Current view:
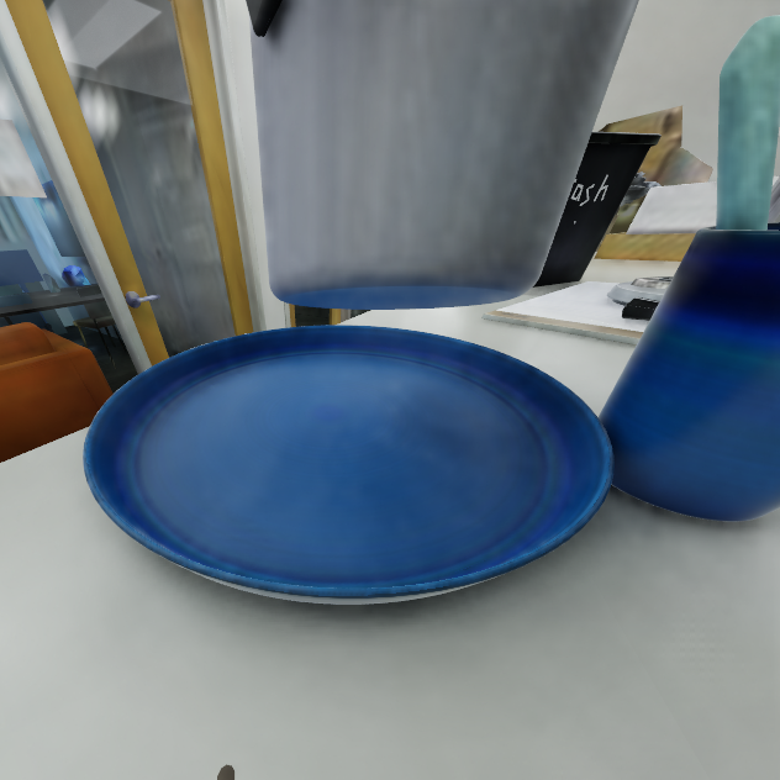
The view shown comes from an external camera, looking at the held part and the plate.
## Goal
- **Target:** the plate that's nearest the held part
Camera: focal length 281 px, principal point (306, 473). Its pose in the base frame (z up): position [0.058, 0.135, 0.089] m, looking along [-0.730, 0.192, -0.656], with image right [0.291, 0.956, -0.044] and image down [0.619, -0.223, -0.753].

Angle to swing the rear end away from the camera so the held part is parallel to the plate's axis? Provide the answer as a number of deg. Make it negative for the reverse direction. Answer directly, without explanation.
-15

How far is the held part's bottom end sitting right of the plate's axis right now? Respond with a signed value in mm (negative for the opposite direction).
+27.7

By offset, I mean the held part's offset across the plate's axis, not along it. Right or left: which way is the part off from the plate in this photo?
It's off to the right.

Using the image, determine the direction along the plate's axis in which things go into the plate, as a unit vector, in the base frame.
[0.00, 0.00, -1.00]

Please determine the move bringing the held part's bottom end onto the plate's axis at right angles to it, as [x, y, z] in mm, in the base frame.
[-4.4, -28.6, 0.0]

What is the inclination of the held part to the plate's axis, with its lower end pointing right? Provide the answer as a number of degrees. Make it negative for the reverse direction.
-1

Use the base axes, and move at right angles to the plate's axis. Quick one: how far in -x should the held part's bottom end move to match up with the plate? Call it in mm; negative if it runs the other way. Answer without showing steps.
+4.4

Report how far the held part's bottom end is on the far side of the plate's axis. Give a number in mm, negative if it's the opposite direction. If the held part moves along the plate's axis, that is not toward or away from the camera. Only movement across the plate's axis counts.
+8.5

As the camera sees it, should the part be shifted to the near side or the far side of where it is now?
the near side

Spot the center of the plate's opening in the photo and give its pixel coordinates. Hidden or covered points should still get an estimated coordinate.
(329, 384)

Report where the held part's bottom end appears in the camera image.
(388, 301)

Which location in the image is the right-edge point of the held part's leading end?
(511, 301)

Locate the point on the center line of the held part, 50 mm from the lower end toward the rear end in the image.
(406, 157)

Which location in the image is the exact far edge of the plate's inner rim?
(342, 327)

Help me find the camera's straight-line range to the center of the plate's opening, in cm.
16.8 cm

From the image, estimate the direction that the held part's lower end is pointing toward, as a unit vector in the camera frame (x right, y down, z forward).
[-0.01, 0.89, 0.45]

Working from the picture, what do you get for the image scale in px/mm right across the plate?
1.8

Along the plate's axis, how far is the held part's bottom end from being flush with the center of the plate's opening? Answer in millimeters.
38.3 mm

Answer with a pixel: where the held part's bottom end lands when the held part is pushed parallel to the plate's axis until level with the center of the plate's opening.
(378, 378)
